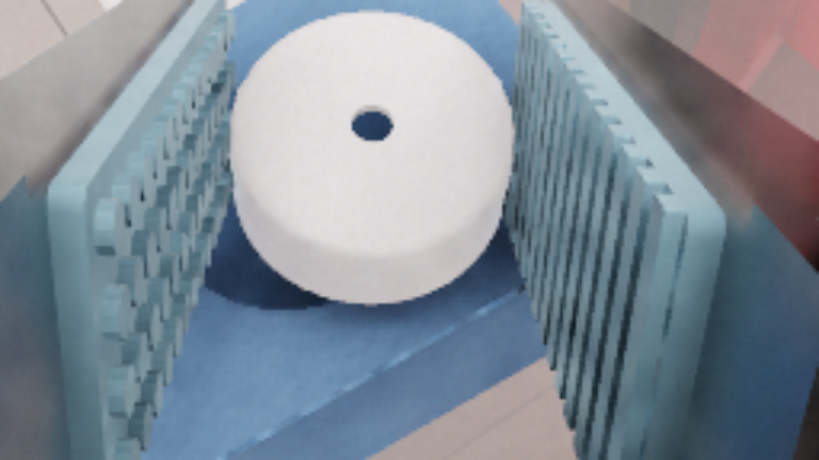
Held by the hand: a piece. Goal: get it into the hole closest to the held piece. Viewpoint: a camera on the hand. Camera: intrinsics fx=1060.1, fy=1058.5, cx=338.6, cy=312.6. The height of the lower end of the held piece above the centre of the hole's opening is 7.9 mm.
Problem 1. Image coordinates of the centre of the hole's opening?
(297, 180)
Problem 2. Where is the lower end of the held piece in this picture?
(369, 179)
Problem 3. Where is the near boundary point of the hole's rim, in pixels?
(336, 301)
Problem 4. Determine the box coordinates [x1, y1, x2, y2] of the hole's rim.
[160, 63, 439, 309]
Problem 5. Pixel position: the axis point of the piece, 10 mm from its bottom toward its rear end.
(372, 131)
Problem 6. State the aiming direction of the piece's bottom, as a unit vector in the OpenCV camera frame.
[0.00, 0.38, 0.93]
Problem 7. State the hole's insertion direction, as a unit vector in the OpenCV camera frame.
[0.17, 0.41, 0.90]
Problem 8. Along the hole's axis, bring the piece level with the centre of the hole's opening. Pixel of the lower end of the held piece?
(378, 213)
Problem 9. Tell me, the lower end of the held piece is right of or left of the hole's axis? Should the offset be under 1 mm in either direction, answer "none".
right
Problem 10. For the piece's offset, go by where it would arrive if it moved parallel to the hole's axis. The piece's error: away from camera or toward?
Toward the camera.
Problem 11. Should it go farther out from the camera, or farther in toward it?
Farther out from the camera, 8.3 mm.
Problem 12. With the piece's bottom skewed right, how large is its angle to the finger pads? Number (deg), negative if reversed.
0
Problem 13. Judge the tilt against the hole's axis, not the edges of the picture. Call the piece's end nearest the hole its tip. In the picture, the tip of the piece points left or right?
left
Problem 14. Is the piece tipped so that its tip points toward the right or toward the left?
Its tip points toward the left.
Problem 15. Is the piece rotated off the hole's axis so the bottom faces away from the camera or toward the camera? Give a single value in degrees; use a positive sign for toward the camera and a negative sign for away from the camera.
-5
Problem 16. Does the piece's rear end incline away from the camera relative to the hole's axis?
no
